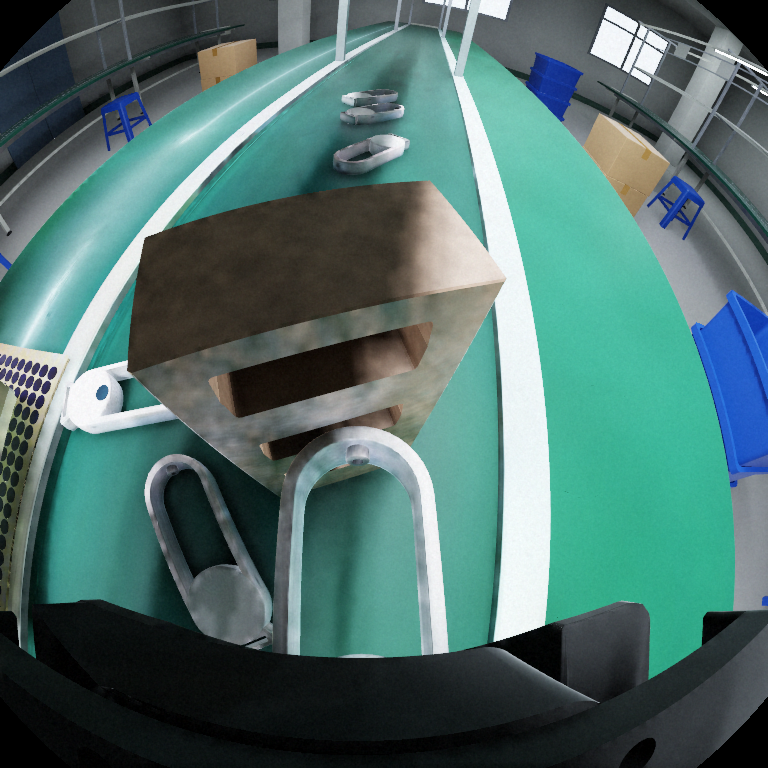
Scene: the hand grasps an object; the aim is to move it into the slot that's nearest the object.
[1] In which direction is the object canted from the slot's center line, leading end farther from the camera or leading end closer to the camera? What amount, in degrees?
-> Farther, 13.9°
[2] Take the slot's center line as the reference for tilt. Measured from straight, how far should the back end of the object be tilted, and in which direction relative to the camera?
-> 13.9°, away from the camera
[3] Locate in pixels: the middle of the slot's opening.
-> (333,434)
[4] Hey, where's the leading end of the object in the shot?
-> (357,436)
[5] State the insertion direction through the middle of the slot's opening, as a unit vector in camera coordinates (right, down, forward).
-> [-0.34, -0.86, 0.39]
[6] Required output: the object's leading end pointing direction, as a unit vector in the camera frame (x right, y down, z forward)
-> [-0.04, -0.79, 0.62]
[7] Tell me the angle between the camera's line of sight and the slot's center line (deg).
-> 72.1°
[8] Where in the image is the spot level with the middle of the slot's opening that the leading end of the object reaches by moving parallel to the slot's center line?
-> (354,427)
